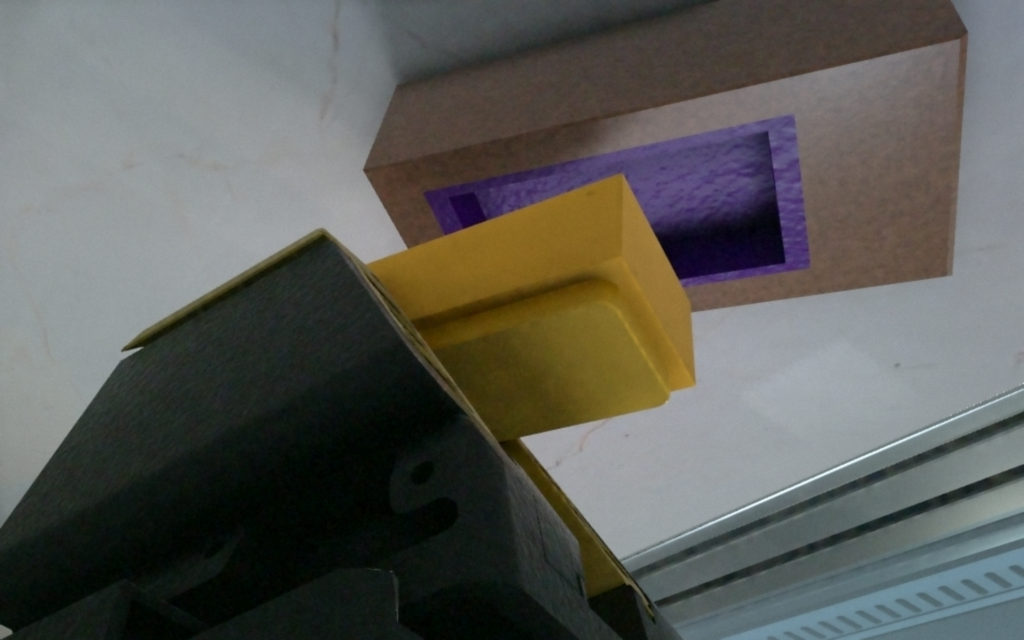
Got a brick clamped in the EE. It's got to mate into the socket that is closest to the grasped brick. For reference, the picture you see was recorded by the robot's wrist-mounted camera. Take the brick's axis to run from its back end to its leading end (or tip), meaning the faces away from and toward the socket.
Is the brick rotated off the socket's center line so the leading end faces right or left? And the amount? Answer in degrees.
1° left

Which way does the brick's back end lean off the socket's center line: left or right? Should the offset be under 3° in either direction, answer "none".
none

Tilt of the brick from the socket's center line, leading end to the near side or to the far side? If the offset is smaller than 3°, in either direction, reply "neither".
neither

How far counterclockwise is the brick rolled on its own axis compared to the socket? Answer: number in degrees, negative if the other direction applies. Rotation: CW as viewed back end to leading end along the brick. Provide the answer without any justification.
9

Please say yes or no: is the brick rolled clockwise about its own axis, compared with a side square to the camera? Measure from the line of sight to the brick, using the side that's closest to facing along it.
no

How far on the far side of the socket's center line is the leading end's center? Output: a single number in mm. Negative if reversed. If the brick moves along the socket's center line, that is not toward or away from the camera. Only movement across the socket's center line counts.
-11

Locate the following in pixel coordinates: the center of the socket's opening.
[618, 230]

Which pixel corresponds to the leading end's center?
[494, 293]

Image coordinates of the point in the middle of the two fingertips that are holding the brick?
[391, 333]

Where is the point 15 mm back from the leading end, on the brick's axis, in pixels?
[484, 355]

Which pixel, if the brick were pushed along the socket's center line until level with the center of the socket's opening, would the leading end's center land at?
[515, 179]
